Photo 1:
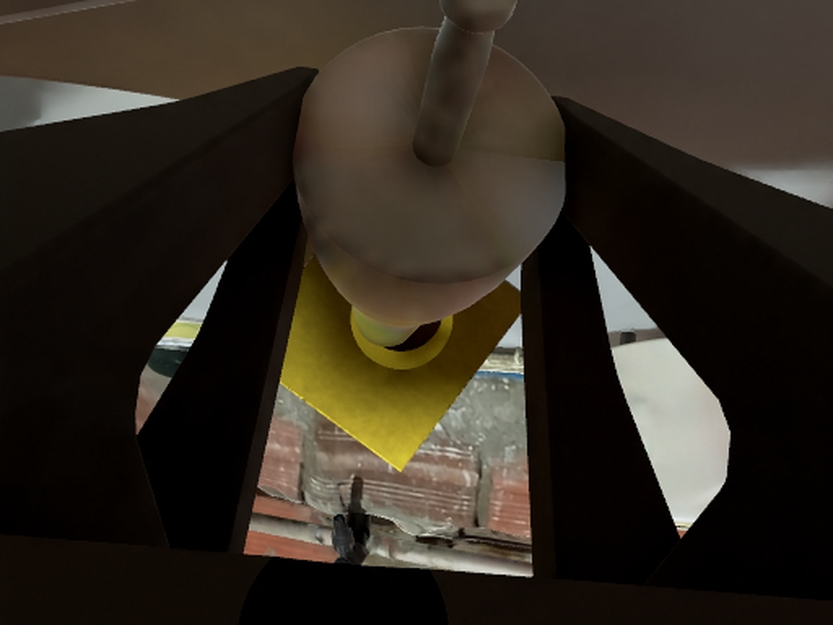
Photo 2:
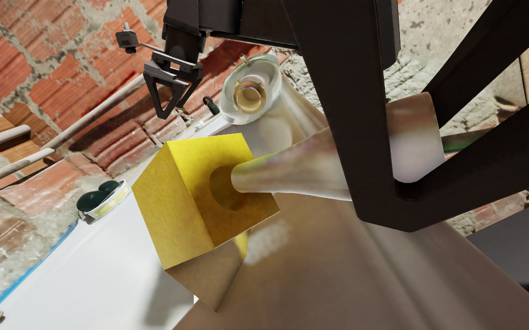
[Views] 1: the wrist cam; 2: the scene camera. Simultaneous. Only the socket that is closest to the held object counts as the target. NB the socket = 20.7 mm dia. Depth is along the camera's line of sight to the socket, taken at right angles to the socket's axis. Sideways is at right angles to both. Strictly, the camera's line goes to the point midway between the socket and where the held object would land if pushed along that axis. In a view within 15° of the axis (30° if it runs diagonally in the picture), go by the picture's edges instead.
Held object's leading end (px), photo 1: [385, 317]
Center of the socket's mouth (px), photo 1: [401, 318]
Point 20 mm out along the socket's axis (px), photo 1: [402, 326]
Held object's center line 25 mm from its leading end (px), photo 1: [396, 278]
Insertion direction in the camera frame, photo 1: [-0.02, -0.06, 1.00]
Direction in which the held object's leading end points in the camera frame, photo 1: [-0.11, 0.26, 0.96]
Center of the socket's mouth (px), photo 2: [230, 187]
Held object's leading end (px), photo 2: [240, 178]
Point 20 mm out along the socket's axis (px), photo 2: [260, 167]
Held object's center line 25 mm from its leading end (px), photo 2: [291, 170]
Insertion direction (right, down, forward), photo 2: [-0.64, 0.43, 0.63]
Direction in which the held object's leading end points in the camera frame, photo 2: [-0.82, 0.16, 0.56]
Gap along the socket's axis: 4.5 mm
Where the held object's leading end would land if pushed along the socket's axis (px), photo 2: [234, 182]
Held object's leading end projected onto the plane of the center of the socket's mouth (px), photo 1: [386, 316]
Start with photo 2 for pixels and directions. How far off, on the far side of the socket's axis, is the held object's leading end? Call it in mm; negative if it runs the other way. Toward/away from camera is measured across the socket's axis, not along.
3.1
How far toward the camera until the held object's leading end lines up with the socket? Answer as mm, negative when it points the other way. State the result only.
3.1
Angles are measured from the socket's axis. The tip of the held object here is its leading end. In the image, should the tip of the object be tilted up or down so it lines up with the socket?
down
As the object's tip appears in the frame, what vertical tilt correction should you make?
Tip tilted down
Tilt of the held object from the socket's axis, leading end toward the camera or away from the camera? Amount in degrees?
3° toward
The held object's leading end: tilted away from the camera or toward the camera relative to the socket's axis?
Toward
